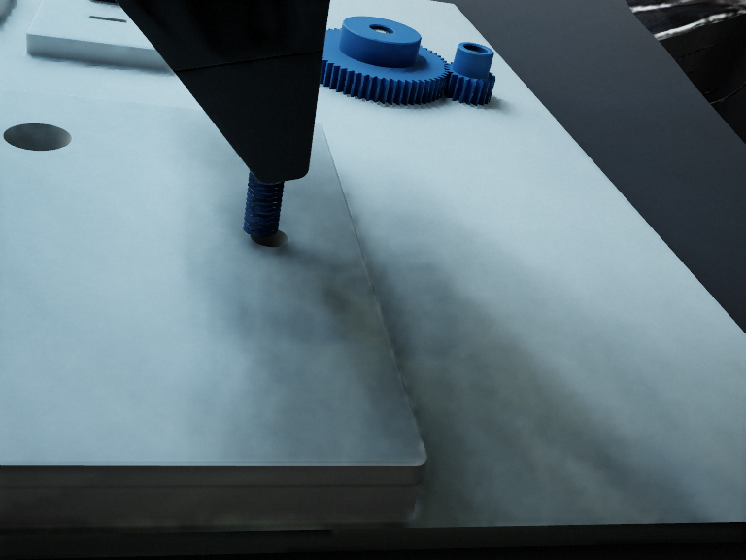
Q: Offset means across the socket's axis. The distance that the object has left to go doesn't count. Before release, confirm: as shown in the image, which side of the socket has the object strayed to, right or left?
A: Left
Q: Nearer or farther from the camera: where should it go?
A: farther
